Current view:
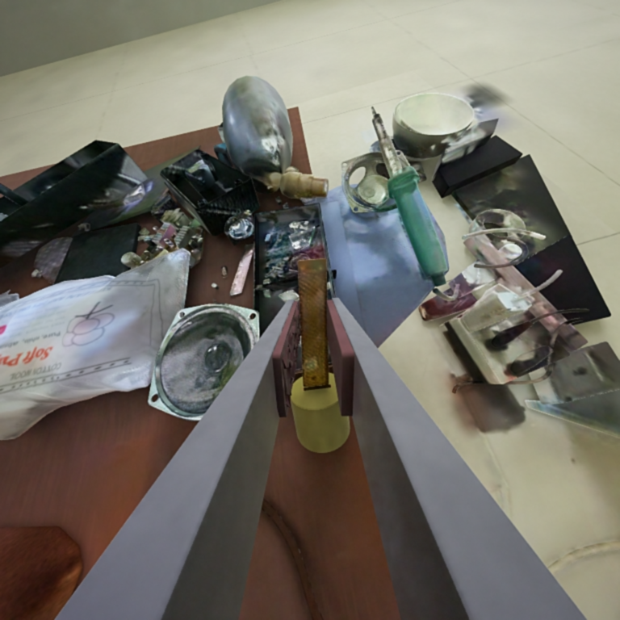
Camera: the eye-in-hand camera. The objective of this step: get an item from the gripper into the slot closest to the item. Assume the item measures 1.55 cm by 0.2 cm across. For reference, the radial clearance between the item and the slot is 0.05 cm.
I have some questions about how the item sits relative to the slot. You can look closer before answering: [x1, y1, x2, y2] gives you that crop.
[250, 300, 370, 420]
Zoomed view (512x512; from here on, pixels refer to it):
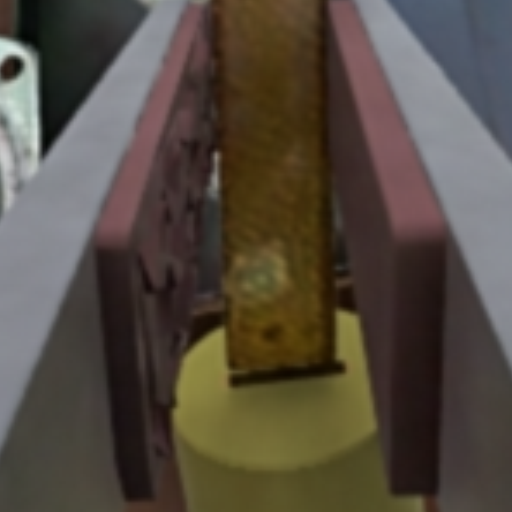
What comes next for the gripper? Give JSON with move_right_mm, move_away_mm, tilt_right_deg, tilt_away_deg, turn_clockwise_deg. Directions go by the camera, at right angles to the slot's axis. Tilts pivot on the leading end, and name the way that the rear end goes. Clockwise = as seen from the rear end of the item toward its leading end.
{"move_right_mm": 0.7, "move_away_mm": -0.2, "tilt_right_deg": -5, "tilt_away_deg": 4, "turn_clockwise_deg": -1}
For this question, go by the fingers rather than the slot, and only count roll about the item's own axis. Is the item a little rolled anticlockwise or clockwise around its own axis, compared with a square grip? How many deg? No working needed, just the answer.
0°
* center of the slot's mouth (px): (286,373)
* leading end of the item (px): (280,366)
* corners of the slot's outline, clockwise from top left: (228,373), (344,360), (346,374), (227,388)
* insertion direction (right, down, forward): [0.14, 0.96, 0.22]
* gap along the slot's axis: 0.0012 m
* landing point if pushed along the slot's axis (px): (281,373)
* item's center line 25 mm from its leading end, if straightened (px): (256,202)
